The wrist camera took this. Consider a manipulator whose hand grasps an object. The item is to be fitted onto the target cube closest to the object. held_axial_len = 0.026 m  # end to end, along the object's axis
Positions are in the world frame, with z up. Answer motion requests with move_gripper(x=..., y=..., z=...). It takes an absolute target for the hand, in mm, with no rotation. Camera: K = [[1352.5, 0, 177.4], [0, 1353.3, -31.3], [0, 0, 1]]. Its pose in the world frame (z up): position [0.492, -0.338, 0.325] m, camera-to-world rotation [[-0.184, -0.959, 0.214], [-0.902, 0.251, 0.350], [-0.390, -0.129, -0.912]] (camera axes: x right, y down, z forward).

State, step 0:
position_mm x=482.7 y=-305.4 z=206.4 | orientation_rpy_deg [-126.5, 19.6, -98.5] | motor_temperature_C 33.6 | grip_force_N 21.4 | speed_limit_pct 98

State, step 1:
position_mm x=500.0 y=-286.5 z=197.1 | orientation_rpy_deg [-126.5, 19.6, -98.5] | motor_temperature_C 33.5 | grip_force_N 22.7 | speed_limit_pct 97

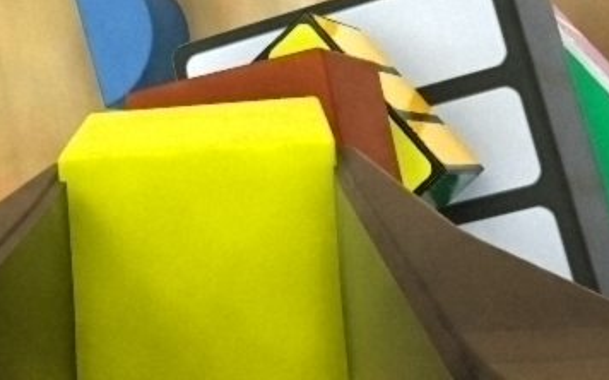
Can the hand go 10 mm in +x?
move_gripper(x=510.0, y=-286.5, z=197.1)
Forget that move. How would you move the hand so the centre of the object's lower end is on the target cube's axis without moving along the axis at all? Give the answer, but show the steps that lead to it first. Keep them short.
Now at x=500.0 y=-286.5 z=197.1
Move by x=4.2 y=-1.4 z=0.0
x: 500.0 + 4.2 = 504.2
y: -286.5 - 1.4 = -287.9
z: 197.1 + 0.0 = 197.1
Answer: move_gripper(x=504.2, y=-287.9, z=197.1)
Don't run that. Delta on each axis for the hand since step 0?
x=17.3 y=18.9 z=-9.3
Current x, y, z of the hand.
x=500.0 y=-286.5 z=197.1
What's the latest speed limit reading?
97%
